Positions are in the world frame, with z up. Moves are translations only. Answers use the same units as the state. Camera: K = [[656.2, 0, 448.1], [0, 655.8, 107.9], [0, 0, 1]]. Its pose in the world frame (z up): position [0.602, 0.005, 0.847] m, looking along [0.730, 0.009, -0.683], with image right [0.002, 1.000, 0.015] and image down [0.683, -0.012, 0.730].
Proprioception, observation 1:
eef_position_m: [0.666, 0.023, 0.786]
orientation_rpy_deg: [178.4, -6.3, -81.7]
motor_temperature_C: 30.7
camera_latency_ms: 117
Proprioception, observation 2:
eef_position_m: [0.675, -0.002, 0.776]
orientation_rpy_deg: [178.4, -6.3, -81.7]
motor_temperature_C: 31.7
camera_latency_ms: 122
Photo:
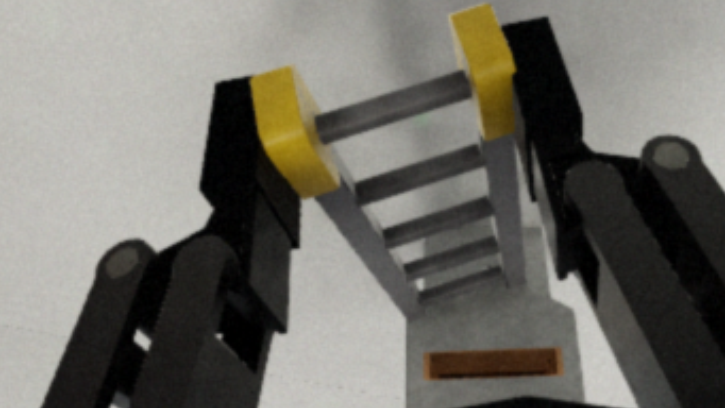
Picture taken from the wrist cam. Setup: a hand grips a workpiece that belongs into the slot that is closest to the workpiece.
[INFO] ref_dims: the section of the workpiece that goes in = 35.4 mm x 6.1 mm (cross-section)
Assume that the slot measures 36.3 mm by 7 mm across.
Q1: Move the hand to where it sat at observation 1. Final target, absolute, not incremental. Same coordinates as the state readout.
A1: [0.666, 0.023, 0.786]
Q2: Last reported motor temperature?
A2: 31.7 C
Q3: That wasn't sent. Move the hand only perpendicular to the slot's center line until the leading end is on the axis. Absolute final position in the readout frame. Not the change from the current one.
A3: [0.678, 0.005, 0.793]
